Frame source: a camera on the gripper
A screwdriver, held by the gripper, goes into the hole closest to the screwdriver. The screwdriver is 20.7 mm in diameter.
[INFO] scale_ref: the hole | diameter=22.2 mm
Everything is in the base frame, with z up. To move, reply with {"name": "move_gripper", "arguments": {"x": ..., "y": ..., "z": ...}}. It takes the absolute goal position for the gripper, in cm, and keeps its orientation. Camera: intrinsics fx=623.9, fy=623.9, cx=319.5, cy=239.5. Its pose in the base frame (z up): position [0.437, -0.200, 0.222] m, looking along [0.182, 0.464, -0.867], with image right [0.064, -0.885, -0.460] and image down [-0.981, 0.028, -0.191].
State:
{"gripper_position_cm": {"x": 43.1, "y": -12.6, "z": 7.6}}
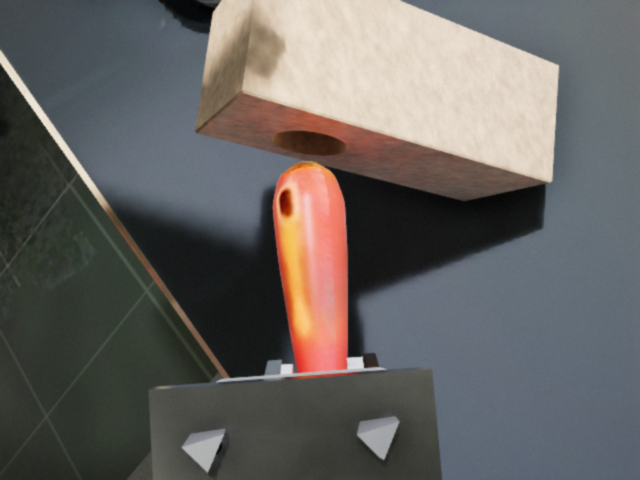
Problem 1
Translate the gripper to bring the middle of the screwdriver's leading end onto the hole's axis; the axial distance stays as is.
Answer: {"name": "move_gripper", "arguments": {"x": 43.1, "y": -12.7, "z": 7.6}}
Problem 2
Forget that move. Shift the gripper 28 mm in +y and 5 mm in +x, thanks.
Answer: {"name": "move_gripper", "arguments": {"x": 43.6, "y": -9.8, "z": 7.6}}
